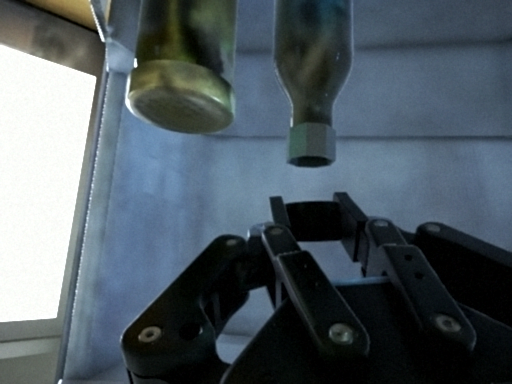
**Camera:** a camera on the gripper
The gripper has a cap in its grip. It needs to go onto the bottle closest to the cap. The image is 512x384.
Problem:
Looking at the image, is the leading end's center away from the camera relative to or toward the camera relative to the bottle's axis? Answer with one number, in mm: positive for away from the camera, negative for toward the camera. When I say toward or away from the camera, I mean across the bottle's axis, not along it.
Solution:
8.1

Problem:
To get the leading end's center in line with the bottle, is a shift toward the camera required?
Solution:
yes

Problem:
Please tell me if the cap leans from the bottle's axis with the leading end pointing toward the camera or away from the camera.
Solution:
toward

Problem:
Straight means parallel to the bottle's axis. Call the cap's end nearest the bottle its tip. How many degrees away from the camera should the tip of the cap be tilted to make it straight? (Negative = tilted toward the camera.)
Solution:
3.4°

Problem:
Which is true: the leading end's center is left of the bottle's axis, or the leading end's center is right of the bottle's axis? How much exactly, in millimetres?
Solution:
0.3 mm right
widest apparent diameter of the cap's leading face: 59 px
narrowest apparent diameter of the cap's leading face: 5 px
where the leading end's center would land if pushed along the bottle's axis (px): (310, 166)
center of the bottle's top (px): (310, 162)
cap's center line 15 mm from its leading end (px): (311, 231)
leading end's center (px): (310, 203)
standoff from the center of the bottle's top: 20.6 mm
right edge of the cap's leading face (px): (340, 202)
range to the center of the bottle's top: 16.2 cm
